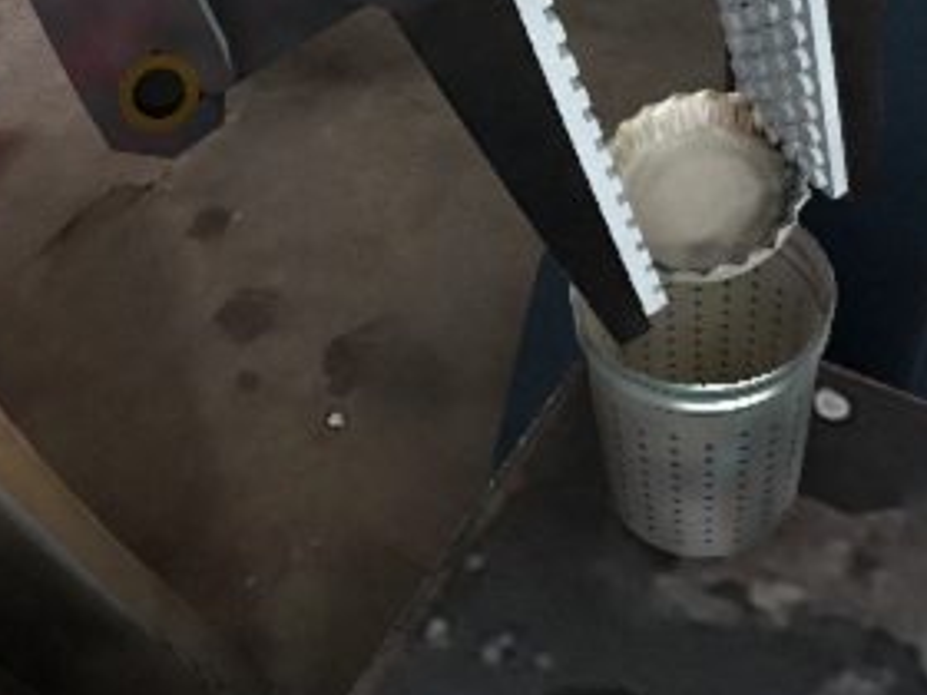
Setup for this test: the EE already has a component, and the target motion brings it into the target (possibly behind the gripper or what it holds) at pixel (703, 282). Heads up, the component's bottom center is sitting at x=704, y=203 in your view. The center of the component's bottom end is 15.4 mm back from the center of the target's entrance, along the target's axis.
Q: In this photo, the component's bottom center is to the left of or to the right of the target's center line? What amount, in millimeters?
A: 0.0 mm
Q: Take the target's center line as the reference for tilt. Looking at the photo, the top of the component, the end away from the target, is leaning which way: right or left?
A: left
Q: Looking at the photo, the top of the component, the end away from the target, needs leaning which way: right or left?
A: right
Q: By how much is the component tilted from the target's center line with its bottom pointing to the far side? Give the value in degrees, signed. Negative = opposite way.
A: 11
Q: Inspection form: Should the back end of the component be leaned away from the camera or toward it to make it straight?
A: The back end should be leaned 11° away from the camera.
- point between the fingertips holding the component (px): x=702, y=191
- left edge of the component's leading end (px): x=609, y=210
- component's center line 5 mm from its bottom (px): x=699, y=179
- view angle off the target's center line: 42°
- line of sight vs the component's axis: 37°
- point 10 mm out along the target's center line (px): x=704, y=232
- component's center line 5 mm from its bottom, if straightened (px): x=705, y=174
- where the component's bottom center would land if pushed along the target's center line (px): x=703, y=282
